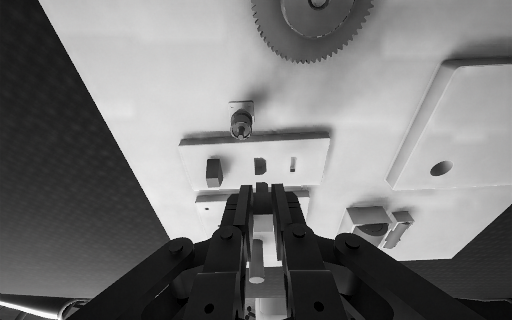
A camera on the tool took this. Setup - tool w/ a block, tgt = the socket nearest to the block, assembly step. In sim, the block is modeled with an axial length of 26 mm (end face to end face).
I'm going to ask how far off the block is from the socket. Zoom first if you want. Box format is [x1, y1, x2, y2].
[220, 140, 330, 250]
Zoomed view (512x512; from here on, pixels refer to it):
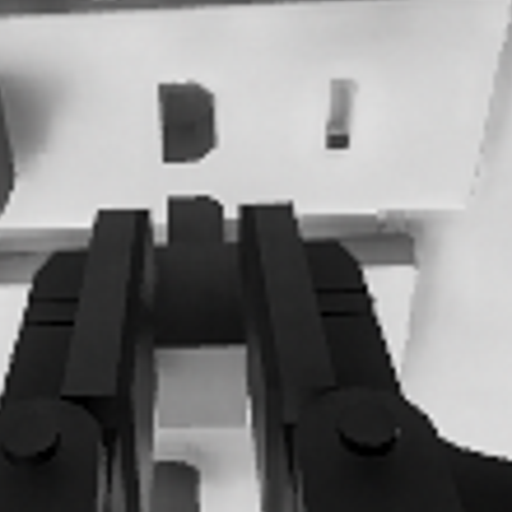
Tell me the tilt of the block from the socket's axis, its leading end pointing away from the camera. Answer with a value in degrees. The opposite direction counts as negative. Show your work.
Leading end at (196, 231)
20 mm back along its center line: (200, 348)
If it were straight, that would be at (203, 339)
The difference has a component of 9.6 px further from the camera
At about 4.61 px/mm, that's 9.6 / 4.61 = 2.1 mm
Its rear end leans asin(2.1 / 20) = 6° that way, so its leading end points nearer to the camera
So: -6
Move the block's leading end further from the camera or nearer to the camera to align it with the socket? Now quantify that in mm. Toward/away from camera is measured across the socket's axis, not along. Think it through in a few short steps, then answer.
Leading end at (196, 231), socket at (188, 123)
Gap along the axis ≈ 29.9 mm
Pushed straight in, it lands at (188, 106)
Its miss has a component of 16.6 px nearer to the camera
Scale that way ≈ 4.36 px/mm
Offset = 16.6 / 4.36 = 3.8 mm
So: 3.8 mm further
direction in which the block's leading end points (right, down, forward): [0.00, -0.70, 0.72]
